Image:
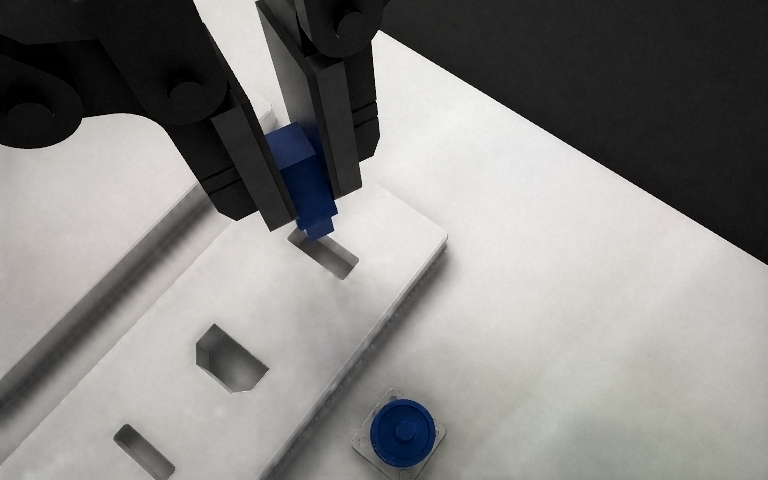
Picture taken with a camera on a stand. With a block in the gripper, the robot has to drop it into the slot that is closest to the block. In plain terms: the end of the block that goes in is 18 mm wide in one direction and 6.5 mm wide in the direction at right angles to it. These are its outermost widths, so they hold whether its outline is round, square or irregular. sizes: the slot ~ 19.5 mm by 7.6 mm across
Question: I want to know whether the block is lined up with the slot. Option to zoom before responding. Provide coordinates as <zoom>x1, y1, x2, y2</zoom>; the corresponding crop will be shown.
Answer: <zoom>210, 100, 400, 290</zoom>
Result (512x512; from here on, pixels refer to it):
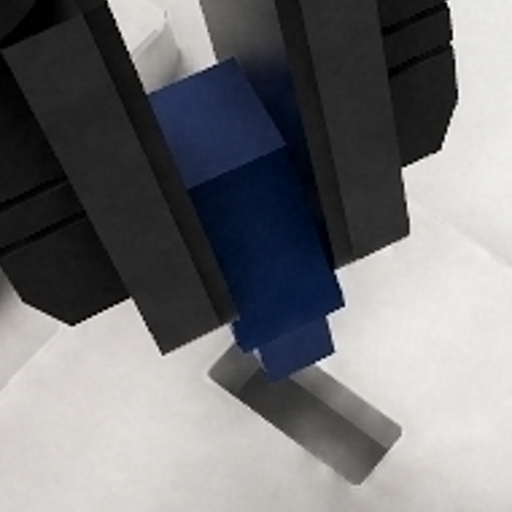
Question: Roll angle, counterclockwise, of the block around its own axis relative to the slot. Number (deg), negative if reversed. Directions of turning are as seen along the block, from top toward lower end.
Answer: -25
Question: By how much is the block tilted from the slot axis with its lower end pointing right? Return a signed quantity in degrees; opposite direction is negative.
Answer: 1
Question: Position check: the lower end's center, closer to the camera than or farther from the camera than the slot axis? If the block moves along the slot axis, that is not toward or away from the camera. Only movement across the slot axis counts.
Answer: Farther
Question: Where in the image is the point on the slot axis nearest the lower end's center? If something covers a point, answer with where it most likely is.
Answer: (290, 344)
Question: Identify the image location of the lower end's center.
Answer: (261, 291)
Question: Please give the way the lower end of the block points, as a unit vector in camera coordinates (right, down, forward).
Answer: [0.03, 0.43, 0.90]
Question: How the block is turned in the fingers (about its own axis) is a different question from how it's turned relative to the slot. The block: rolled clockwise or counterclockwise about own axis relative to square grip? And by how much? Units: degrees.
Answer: 1 degree clockwise
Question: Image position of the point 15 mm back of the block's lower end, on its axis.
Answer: (232, 202)
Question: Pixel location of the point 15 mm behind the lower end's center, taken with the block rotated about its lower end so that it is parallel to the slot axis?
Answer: (240, 213)
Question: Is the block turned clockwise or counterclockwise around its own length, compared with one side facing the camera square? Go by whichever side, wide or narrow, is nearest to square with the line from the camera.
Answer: Counterclockwise
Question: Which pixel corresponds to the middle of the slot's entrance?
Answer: (304, 402)
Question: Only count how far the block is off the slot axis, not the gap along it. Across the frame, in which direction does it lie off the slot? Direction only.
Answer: left
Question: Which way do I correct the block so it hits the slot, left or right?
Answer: right
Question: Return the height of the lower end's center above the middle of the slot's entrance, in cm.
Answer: 1.46
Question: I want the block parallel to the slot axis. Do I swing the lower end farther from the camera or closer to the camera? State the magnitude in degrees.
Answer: 4 degrees farther
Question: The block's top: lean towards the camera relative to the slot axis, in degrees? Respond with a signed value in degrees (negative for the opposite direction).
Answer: -4
